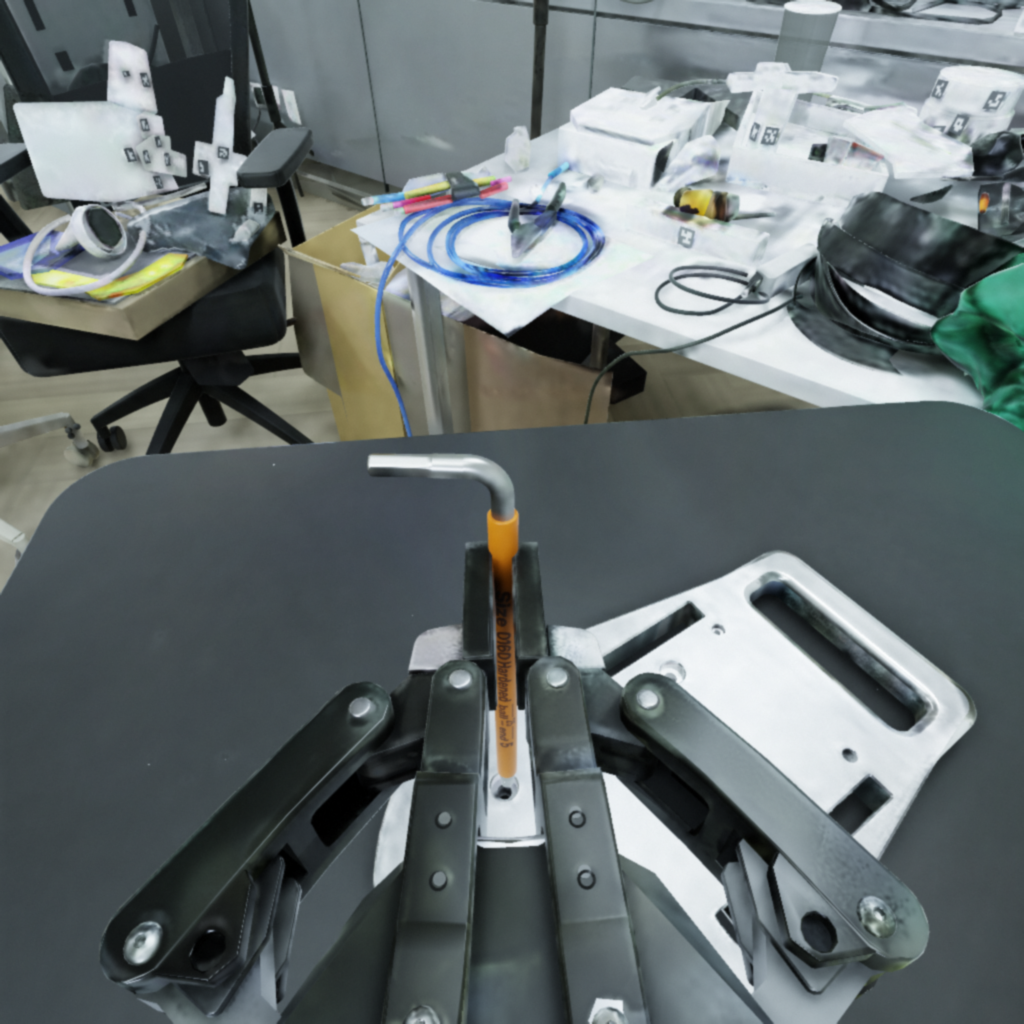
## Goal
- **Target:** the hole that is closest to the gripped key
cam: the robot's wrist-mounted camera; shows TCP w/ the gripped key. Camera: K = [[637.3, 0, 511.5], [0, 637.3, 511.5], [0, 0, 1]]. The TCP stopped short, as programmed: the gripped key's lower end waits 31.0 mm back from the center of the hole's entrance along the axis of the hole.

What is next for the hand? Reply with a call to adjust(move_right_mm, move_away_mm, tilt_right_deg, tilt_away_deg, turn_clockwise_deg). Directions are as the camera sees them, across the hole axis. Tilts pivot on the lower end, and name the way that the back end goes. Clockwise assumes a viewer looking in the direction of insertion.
adjust(-1.4, 9.9, -1, -5, 0)

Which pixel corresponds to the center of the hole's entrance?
(504, 786)

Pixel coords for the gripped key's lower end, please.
(507, 782)

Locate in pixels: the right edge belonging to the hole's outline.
(517, 785)

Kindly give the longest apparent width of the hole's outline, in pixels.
28

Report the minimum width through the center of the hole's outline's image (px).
27

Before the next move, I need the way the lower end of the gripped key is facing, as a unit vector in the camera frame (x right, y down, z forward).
[0.01, 0.75, 0.66]

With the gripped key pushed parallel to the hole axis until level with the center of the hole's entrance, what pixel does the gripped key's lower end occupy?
(508, 809)

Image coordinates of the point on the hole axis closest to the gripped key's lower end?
(502, 757)
